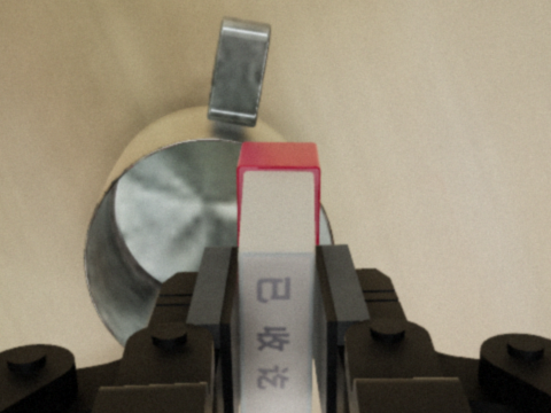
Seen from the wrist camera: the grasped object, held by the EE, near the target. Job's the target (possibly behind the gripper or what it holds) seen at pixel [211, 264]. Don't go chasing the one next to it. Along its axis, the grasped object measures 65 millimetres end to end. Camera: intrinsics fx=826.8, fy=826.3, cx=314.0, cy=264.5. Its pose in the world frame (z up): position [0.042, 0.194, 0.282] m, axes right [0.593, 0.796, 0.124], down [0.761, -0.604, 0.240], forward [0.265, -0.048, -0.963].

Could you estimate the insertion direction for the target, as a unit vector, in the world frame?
[0.00, 0.00, -1.00]
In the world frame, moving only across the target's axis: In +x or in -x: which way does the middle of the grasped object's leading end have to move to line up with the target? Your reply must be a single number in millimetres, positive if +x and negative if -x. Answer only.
-0.4
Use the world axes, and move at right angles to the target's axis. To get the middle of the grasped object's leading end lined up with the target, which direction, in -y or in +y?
-y
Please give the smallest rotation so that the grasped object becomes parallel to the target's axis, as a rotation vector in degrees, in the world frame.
[-9, -3, 0]
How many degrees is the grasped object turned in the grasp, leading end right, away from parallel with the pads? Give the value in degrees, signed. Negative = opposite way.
1
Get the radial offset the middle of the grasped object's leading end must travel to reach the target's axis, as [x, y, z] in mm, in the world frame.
[-0.4, -20.4, 0.0]
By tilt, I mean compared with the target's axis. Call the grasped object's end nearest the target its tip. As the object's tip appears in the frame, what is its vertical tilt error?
Tip tilted up
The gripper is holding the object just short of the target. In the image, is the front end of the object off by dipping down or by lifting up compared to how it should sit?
up
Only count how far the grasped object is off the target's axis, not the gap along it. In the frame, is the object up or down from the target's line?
It's up from the line in the frame.
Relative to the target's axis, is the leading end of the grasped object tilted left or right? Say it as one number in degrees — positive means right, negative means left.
5
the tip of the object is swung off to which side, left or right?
right
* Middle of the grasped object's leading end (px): (279, 218)
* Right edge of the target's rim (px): (333, 260)
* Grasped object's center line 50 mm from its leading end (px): (277, 304)
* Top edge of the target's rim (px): (207, 140)
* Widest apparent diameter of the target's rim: 246 px
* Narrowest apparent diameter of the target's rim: 235 px
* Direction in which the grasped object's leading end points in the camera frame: [-0.03, -0.37, 0.93]
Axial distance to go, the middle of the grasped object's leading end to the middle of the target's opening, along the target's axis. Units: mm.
Hard to tell when looking along the axis: roughly 0 to 17 mm. A side view would settle it.
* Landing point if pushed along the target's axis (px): (277, 215)
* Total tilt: 10°
